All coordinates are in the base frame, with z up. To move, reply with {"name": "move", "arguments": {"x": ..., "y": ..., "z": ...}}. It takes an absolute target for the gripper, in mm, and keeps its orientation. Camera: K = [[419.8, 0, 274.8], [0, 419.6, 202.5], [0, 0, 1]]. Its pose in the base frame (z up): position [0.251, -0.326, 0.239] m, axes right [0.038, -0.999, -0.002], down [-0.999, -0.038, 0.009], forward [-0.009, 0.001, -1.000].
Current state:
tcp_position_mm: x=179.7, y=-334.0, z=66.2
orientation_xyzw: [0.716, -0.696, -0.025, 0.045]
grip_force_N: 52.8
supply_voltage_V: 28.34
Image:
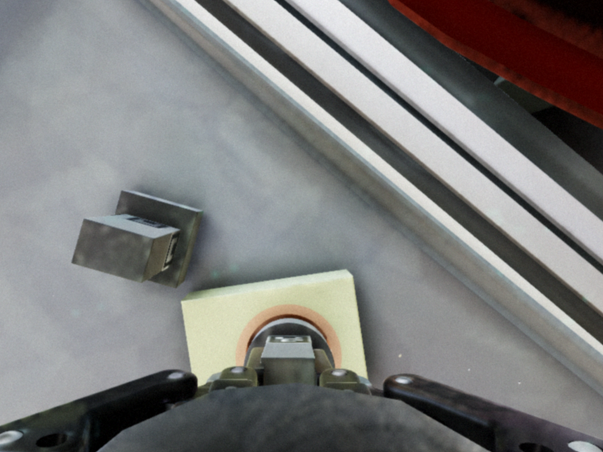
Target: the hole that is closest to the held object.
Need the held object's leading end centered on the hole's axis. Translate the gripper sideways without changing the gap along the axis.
{"name": "move", "arguments": {"x": 179.3, "y": -333.8, "z": 66.2}}
